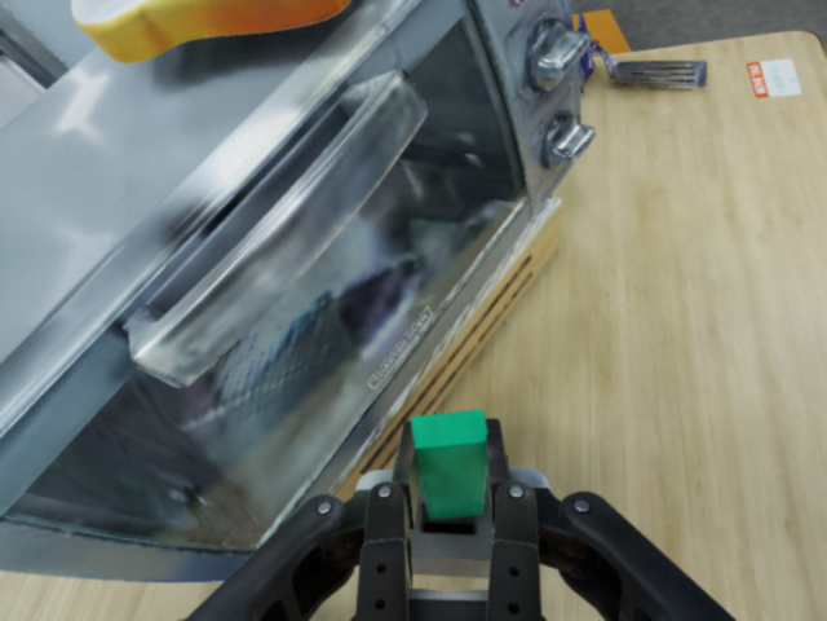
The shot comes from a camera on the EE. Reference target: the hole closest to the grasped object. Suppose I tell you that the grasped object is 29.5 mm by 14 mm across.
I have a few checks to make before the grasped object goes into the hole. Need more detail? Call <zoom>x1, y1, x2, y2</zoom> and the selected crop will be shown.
<zoom>360, 400, 520, 560</zoom>
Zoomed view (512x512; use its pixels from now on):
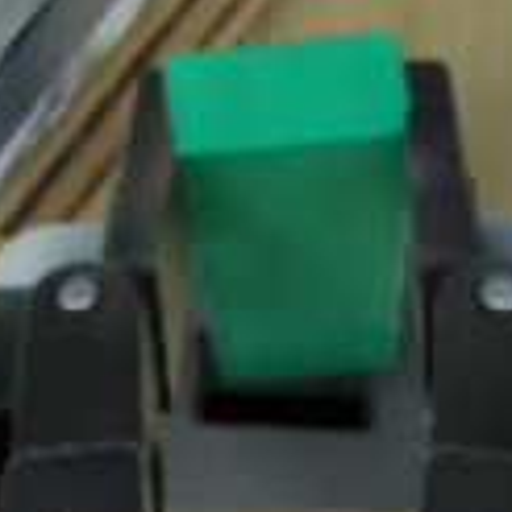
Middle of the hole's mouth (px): (282, 378)
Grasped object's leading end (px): (302, 333)
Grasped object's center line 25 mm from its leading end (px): (299, 281)
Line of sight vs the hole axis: 16°
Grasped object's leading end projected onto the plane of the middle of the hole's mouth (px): (302, 336)
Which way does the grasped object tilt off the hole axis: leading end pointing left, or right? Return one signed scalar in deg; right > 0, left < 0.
2
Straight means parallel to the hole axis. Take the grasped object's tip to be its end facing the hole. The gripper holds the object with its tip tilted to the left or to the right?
The tip is tilted to the right.
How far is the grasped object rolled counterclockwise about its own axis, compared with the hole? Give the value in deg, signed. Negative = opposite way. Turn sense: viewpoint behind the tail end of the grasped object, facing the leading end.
7
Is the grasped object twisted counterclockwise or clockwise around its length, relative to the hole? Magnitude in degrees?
7° counterclockwise
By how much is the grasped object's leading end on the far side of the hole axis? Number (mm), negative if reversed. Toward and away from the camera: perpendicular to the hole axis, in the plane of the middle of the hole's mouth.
6.9
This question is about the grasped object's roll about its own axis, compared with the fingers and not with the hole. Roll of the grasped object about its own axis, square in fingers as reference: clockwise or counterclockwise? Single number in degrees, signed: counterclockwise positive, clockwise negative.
6
